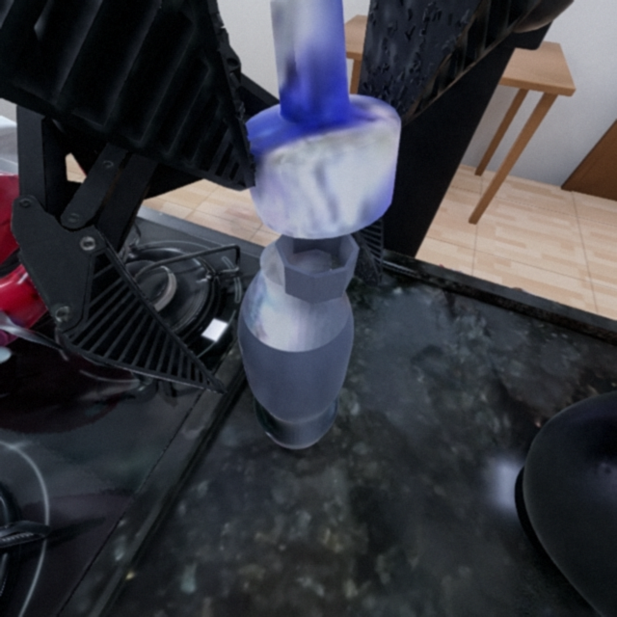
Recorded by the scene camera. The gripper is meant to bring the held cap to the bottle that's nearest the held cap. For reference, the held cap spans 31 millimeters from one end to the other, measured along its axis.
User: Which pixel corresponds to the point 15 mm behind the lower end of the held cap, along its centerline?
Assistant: (315, 120)

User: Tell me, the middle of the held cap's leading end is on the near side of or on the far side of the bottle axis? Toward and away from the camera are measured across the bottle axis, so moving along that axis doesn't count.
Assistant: Near side

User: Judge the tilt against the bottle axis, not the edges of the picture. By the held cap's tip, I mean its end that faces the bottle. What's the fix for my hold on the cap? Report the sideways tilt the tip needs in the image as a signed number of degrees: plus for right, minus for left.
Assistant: -9°

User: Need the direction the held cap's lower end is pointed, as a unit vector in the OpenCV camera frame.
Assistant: [0.11, 0.62, 0.77]

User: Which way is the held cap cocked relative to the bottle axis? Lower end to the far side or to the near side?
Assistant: Near side

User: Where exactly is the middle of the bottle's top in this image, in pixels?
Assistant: (317, 245)

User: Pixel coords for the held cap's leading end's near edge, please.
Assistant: (318, 241)

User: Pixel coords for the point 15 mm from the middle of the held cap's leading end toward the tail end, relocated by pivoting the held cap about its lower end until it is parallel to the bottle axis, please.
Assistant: (328, 123)

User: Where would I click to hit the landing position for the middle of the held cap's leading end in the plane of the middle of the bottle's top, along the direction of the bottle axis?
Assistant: (316, 262)

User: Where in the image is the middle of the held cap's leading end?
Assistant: (322, 197)
